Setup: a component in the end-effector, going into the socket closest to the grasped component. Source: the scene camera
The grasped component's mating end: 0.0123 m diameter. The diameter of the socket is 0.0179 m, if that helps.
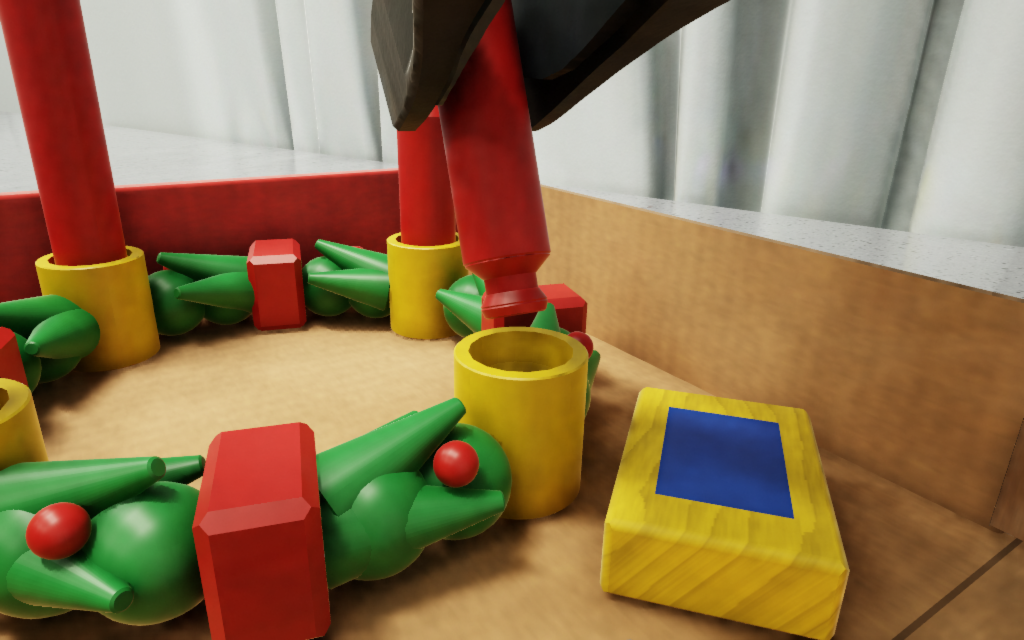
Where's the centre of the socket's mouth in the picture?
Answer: (521, 349)

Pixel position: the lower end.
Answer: (516, 314)

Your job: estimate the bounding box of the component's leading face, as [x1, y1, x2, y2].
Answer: [483, 309, 549, 320]

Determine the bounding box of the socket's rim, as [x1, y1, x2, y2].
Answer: [469, 331, 572, 371]

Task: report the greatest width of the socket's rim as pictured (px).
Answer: 104

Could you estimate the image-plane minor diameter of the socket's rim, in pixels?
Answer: 40

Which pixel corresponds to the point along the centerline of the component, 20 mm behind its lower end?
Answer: (498, 205)

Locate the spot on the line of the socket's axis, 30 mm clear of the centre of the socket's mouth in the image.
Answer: (525, 179)

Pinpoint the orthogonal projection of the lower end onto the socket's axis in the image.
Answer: (521, 322)

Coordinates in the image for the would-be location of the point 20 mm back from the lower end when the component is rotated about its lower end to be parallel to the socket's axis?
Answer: (518, 204)

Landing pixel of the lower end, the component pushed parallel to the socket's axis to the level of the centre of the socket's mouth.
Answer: (515, 341)

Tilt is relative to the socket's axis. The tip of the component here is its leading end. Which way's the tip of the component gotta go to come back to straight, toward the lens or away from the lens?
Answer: Away

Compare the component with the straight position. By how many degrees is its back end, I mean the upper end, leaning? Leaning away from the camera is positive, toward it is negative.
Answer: +19°

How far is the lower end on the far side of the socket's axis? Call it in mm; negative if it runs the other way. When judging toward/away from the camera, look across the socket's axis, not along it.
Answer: 3.8

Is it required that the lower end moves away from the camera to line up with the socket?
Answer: No

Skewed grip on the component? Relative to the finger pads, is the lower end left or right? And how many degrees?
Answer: 0°

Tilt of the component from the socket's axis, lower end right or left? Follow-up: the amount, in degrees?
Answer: 10° right

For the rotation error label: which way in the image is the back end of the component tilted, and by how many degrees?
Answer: Left, 10°

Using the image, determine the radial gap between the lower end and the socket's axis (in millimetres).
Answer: 3.9
